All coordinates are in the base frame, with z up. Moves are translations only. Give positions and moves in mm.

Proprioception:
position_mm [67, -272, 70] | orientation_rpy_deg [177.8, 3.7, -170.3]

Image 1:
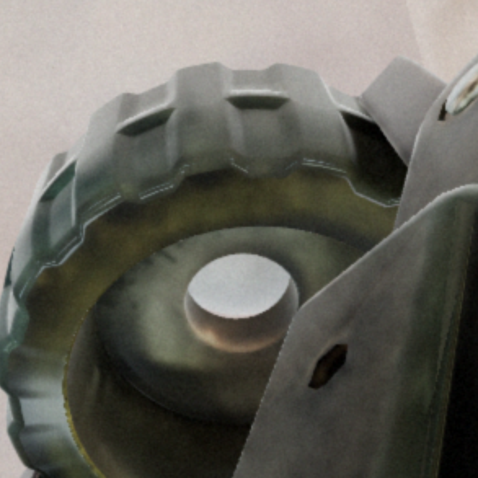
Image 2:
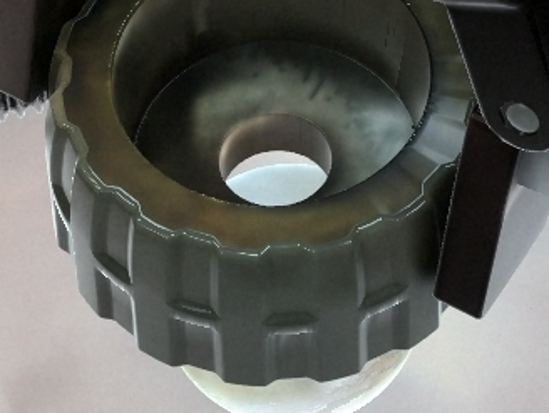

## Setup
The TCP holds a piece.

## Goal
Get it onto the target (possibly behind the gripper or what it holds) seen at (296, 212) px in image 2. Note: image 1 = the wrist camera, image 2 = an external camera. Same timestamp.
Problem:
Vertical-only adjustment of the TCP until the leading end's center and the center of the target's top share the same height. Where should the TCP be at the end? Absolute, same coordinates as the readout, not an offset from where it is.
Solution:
[67, -272, 67]
